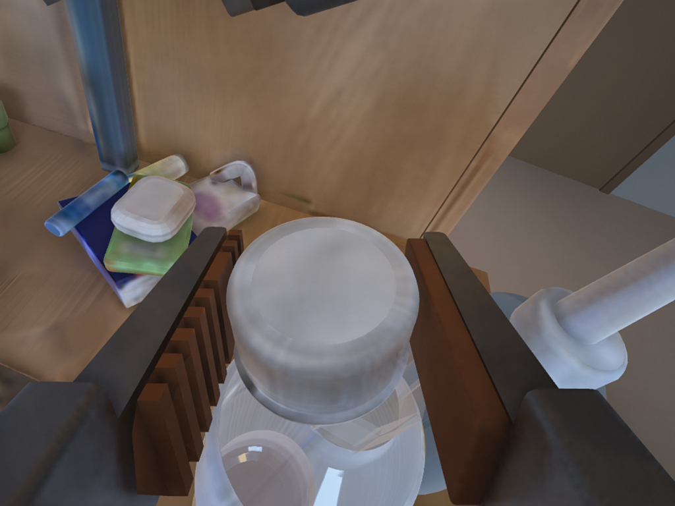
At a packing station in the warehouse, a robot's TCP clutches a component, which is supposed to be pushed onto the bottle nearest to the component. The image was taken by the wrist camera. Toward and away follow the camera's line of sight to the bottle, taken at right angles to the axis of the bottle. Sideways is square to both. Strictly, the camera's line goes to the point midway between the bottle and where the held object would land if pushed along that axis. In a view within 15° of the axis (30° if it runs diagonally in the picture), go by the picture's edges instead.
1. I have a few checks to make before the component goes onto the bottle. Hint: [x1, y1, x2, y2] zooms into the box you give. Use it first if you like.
[110, 136, 480, 506]
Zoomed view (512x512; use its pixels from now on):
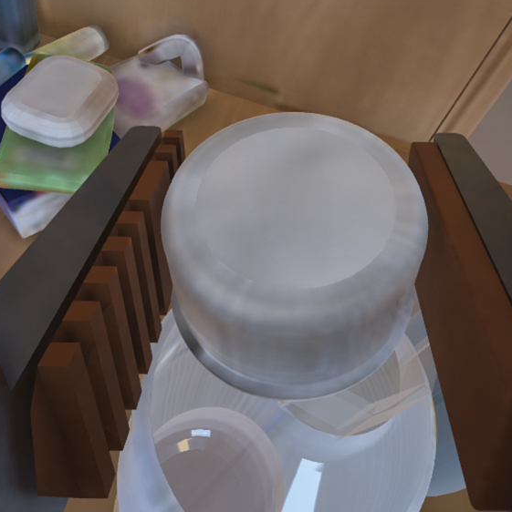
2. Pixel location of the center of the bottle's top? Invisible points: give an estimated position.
(366, 320)
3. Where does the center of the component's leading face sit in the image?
(293, 277)
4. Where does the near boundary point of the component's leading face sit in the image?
(215, 378)
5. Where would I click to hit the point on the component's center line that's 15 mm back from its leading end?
(296, 209)
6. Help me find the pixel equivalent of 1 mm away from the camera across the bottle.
6.2
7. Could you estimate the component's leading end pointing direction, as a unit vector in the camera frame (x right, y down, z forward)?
[-0.05, 0.65, 0.76]
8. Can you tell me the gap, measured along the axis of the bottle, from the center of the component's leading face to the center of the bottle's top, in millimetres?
6 mm
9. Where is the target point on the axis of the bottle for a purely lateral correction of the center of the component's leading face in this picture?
(383, 302)
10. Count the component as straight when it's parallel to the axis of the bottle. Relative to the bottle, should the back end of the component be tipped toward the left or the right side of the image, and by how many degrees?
Toward the right side, 11.9 degrees
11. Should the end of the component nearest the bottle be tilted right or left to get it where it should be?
left
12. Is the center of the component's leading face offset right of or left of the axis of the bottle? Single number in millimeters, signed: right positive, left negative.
-11
